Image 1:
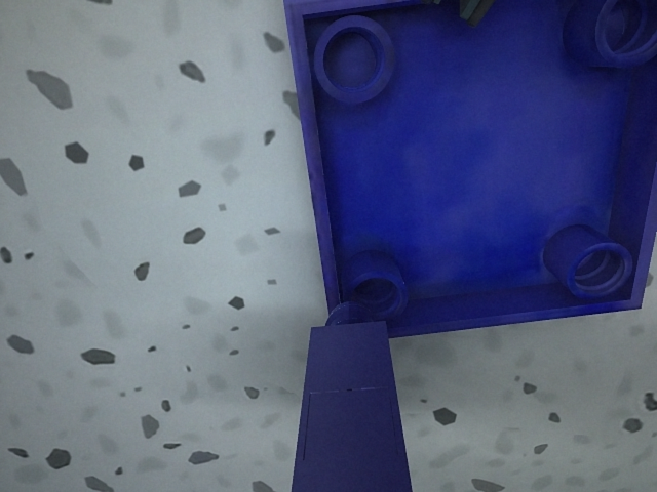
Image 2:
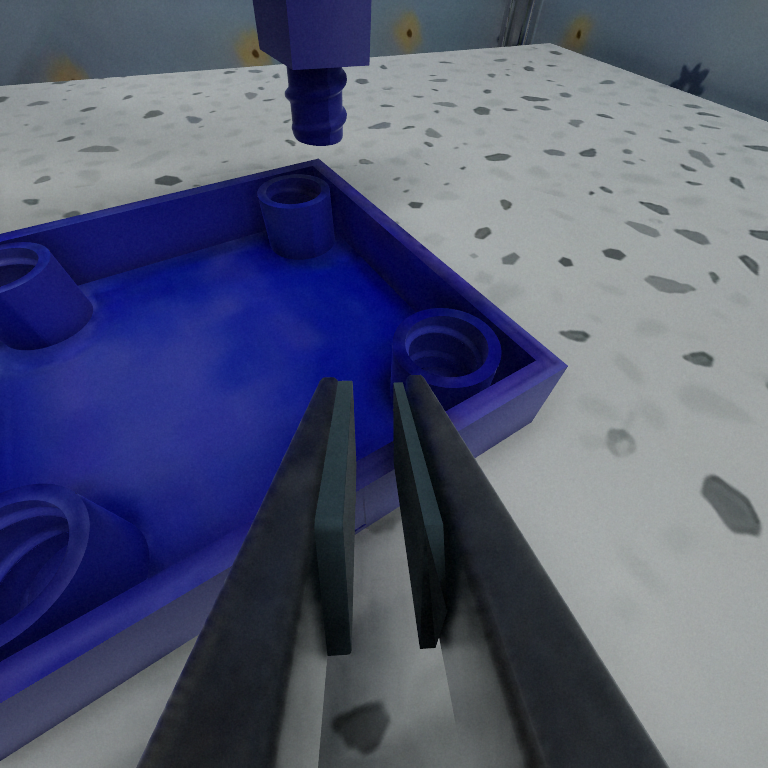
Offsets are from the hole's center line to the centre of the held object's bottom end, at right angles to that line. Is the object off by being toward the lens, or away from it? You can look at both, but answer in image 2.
Away from the lens, 2.5 mm.
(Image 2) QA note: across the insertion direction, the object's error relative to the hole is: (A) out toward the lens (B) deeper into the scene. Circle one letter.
B
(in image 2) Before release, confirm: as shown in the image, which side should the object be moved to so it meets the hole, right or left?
Left
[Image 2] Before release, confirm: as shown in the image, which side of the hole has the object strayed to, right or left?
Right
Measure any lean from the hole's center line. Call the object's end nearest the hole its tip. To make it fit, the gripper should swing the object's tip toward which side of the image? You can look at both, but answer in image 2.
Right
